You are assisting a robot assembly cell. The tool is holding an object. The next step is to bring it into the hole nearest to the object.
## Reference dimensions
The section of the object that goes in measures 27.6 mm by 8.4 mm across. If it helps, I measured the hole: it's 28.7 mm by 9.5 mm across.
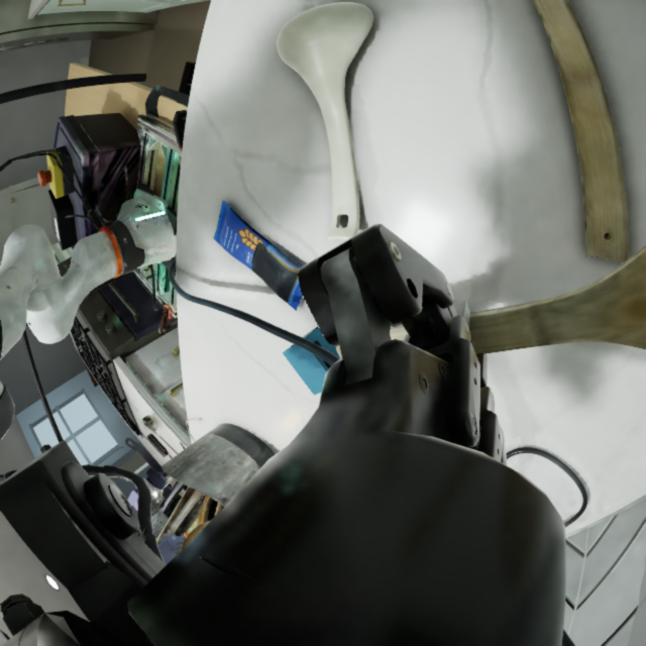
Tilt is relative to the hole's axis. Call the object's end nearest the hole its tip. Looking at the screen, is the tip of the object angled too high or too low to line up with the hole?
Too high
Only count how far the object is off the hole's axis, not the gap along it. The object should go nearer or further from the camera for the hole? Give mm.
Further, 3.1 mm.
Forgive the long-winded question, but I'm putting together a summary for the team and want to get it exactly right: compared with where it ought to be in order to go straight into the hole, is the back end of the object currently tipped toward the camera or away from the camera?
Toward
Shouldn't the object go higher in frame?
Yes
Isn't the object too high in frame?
No
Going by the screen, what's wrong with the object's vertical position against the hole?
It's low
